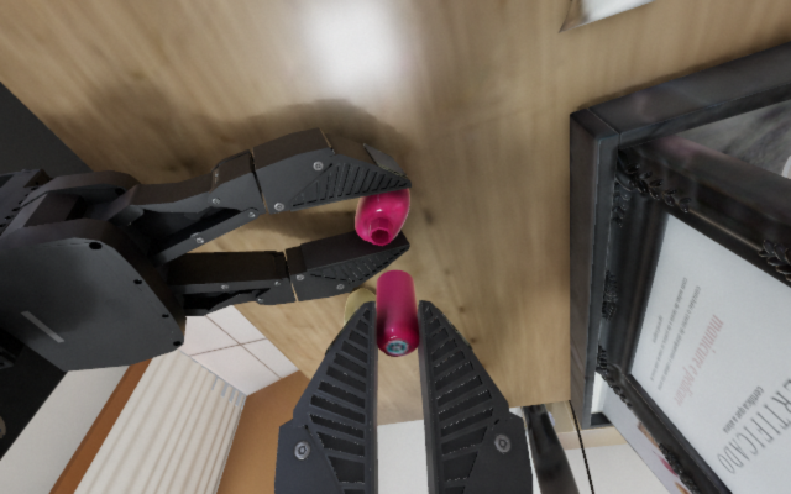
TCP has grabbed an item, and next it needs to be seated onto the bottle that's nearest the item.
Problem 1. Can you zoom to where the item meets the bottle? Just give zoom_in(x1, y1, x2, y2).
zoom_in(290, 220, 490, 420)
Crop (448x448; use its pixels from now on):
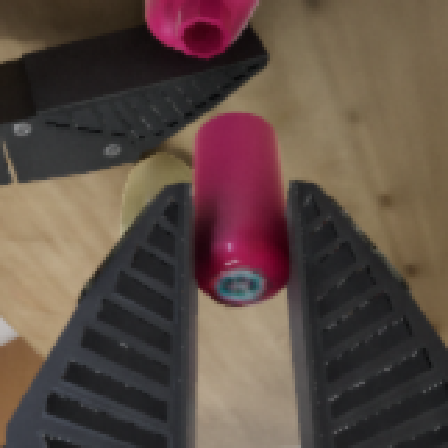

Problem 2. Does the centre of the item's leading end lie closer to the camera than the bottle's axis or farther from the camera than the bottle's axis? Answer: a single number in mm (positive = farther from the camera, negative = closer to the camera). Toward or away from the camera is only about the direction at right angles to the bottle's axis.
1.2

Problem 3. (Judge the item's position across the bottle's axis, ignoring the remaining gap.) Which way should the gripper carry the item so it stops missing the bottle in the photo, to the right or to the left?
It should carry it to the left.

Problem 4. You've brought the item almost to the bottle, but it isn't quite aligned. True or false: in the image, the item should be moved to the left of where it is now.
True

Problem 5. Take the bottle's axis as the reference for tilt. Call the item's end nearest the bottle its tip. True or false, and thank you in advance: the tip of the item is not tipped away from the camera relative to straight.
False

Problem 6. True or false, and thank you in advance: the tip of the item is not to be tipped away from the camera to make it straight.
True

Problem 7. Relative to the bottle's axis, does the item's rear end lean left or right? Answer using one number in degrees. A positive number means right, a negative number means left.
1

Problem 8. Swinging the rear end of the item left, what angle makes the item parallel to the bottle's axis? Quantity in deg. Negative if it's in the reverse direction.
1

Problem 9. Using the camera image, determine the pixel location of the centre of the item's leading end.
x=236, y=143

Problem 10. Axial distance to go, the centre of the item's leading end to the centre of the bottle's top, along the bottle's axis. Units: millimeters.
33.0 mm

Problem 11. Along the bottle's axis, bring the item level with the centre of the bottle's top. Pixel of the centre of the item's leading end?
x=234, y=42

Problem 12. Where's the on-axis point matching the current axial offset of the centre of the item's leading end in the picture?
x=199, y=138
